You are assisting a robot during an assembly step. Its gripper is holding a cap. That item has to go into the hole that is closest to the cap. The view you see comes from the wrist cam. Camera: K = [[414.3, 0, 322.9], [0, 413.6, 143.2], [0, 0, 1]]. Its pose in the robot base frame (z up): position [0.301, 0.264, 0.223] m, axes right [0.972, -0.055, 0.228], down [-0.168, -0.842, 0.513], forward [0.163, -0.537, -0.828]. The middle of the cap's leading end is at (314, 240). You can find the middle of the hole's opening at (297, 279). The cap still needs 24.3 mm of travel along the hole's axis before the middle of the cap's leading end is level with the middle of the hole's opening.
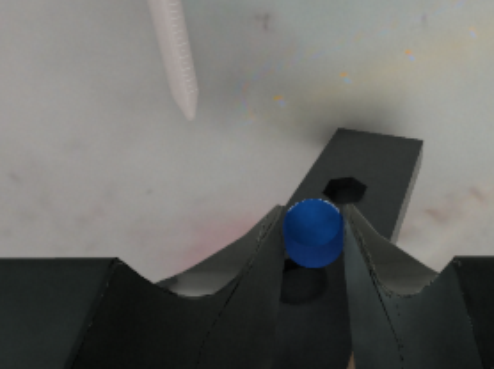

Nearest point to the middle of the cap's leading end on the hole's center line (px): (291, 235)

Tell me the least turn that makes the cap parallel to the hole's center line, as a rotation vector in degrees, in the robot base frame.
[-15, 0, -2]
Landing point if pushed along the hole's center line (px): (318, 284)

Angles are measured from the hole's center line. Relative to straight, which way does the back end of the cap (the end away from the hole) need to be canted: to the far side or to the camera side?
Far side

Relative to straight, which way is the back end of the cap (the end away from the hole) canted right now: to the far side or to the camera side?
Camera side

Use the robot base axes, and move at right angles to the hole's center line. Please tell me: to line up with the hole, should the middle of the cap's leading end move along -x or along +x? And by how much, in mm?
7 mm -x

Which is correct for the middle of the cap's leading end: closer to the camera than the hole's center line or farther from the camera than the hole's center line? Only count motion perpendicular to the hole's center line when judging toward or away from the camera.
Closer
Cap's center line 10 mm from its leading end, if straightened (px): (312, 219)
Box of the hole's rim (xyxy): [268, 256, 327, 304]
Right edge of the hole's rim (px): (327, 275)
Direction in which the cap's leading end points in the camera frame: [0.03, 0.67, 0.74]

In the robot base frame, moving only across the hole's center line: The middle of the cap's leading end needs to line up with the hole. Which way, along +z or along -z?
-z
